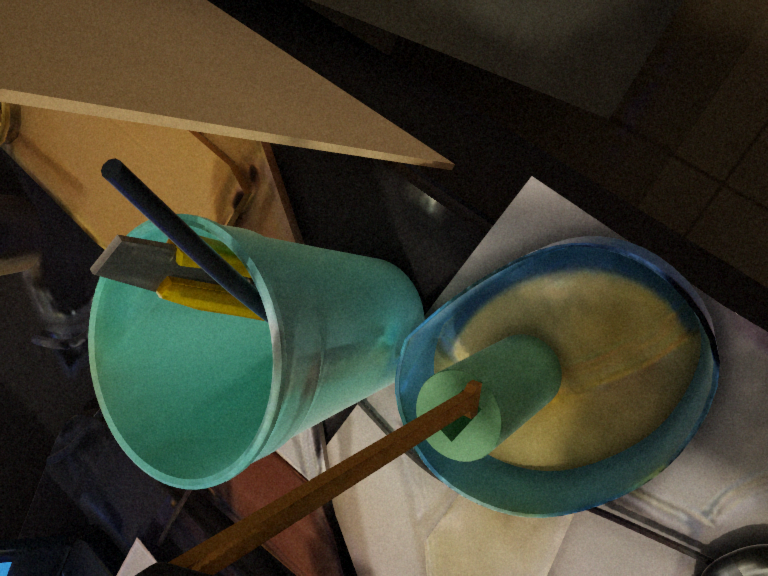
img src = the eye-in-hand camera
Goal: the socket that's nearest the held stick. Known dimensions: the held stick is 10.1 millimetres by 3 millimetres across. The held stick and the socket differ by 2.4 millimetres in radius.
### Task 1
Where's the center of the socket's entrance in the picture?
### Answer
(457, 416)
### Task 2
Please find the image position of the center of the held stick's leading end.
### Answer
(475, 397)
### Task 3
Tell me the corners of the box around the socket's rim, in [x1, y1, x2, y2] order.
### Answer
[433, 389, 481, 442]
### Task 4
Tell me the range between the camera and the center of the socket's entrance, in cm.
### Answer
20.8 cm
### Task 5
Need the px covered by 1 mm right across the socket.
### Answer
3.2
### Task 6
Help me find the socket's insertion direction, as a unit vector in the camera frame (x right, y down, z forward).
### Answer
[0.51, -0.12, 0.85]
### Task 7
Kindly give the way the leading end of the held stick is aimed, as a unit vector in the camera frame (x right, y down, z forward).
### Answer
[0.58, -0.17, 0.80]
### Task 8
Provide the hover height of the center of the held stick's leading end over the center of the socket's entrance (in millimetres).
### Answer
2.6 mm
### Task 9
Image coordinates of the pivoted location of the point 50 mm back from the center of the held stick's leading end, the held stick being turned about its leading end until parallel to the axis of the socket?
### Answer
(385, 454)
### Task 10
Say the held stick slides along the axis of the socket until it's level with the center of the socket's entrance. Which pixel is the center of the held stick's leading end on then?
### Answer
(478, 395)
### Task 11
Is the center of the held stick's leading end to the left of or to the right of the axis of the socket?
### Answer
right
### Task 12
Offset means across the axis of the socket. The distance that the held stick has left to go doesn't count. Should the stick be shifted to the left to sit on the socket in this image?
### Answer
Yes
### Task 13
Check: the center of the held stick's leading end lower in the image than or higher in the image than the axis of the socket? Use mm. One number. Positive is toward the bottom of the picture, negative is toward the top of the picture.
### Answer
-7.3
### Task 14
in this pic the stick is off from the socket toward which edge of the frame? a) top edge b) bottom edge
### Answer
a
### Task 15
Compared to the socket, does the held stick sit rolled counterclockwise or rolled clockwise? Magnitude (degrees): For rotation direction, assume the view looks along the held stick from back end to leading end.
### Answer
counterclockwise, 29°
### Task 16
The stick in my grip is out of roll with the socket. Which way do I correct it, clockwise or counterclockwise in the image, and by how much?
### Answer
Clockwise, by 29°.
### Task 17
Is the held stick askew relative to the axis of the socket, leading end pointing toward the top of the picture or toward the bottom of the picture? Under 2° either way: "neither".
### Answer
up
